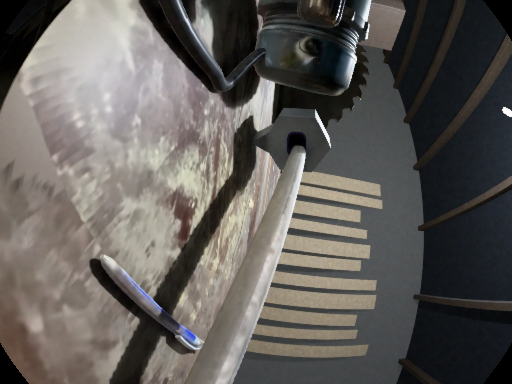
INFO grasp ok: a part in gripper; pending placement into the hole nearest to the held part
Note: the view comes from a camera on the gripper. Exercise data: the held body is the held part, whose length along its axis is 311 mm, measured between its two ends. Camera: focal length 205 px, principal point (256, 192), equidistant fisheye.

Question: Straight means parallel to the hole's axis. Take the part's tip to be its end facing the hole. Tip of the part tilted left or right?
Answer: Right
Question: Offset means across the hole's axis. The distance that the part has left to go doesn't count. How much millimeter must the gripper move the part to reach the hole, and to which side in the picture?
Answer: 4.7 mm to the left
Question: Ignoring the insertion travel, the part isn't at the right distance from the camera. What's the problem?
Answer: It's too far from the camera.
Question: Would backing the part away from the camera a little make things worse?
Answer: Yes
